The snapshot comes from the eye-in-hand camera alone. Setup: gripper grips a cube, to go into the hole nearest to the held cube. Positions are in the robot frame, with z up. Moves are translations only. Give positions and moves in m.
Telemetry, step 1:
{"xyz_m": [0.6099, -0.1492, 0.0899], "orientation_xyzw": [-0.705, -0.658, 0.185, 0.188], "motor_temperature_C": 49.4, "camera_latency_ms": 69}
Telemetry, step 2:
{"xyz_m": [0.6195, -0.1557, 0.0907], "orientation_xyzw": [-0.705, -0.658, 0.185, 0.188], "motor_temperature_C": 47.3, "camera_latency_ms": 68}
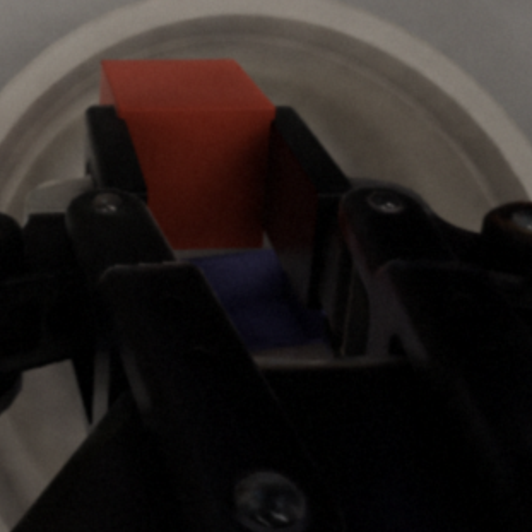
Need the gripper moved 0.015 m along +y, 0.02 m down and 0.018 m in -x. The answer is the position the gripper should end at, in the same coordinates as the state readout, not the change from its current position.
[0.6015, -0.1407, 0.0707]
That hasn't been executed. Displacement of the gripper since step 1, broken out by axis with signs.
[0.0096, -0.0065, 0.0008]
